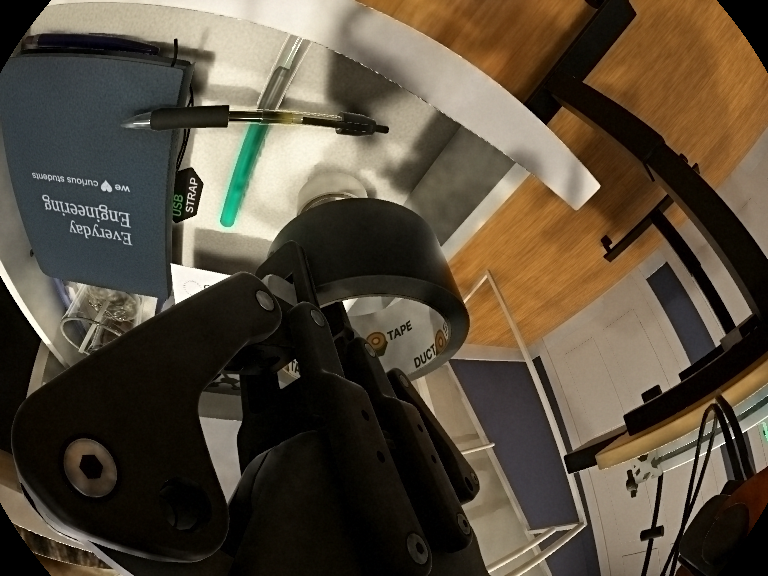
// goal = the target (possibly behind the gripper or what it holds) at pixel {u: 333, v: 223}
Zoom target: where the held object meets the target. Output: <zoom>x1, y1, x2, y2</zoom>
<zoom>250, 150, 490, 390</zoom>
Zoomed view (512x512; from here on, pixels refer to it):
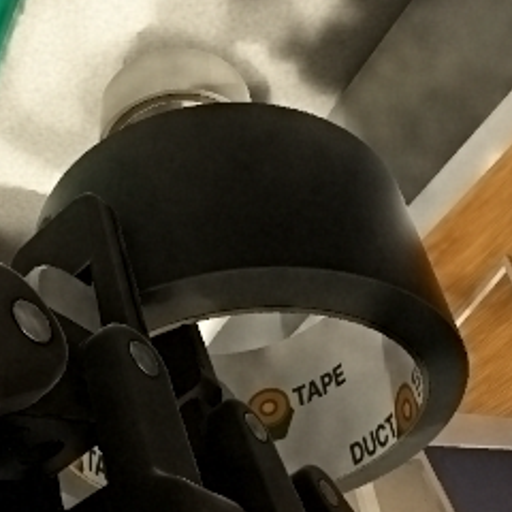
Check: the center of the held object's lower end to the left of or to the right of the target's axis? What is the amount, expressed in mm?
8.9 mm right
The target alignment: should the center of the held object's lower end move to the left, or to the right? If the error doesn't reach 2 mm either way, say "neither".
Left
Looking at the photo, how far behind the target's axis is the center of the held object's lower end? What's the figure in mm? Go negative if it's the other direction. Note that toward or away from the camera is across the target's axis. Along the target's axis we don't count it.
2.3
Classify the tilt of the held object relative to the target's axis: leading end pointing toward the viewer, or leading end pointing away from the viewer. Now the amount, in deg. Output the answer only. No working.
4 deg away
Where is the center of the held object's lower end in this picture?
[222, 263]
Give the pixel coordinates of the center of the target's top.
[178, 155]
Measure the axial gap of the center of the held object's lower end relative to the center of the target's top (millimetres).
40.7
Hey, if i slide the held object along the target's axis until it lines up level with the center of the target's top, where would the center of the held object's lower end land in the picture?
[208, 158]
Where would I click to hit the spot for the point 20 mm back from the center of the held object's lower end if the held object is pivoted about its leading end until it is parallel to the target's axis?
[232, 327]
